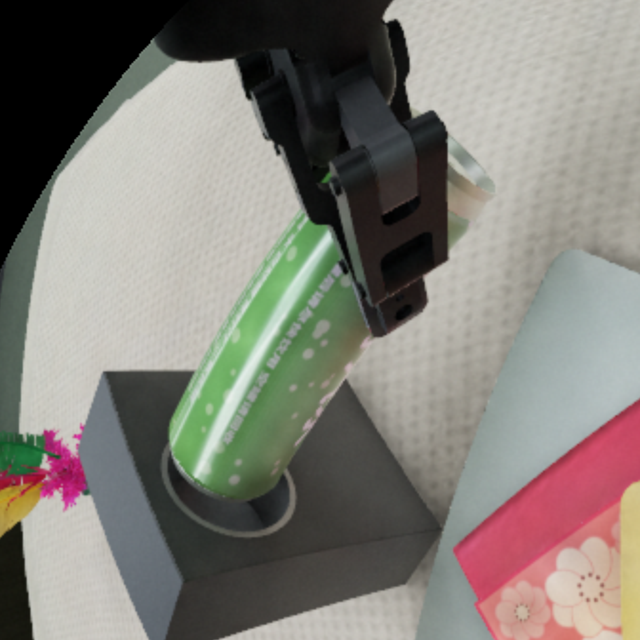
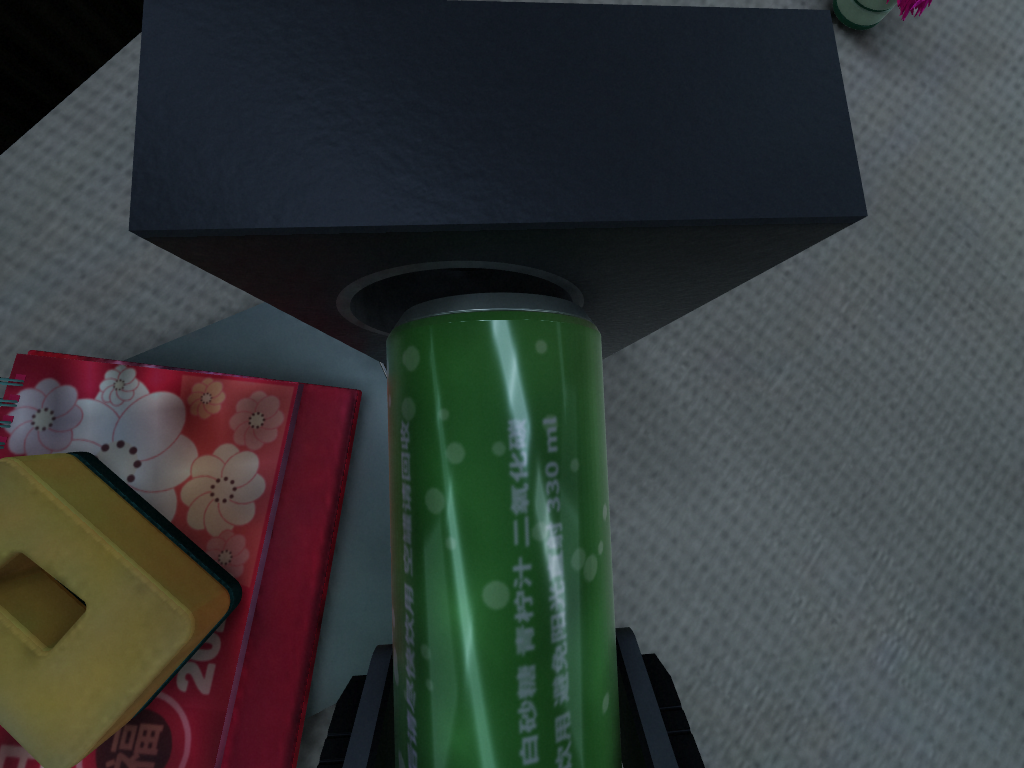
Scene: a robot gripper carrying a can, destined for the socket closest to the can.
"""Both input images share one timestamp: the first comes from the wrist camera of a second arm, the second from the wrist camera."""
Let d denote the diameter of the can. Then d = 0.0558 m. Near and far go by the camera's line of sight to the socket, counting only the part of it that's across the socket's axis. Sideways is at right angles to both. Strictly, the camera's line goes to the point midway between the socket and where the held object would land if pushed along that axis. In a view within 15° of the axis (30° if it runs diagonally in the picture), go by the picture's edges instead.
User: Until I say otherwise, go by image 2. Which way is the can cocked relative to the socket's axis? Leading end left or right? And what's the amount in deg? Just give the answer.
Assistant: Right, 1°
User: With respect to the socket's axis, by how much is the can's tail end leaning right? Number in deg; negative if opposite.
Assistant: -1
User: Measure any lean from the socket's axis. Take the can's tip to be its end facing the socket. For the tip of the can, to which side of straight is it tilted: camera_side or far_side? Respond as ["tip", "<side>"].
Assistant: ["tip", "camera_side"]
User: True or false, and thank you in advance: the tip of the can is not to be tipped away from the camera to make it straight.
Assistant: False
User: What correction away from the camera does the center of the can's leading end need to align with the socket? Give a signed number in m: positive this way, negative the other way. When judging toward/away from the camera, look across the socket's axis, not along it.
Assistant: +0.0037
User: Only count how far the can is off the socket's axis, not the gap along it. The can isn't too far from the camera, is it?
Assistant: No, it isn't.
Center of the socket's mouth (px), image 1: (230, 477)
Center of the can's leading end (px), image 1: (219, 460)
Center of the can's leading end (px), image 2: (494, 318)
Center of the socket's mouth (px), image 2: (466, 315)
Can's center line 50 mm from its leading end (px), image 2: (501, 503)
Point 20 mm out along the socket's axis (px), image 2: (469, 385)
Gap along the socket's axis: 0.0023 m
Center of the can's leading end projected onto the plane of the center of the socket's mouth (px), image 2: (494, 310)
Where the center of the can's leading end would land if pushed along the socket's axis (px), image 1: (217, 465)
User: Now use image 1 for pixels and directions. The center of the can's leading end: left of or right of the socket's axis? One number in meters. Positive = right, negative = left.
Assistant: -0.0078
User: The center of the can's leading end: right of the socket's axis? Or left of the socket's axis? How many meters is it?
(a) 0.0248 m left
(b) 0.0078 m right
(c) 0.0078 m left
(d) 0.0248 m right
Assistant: c
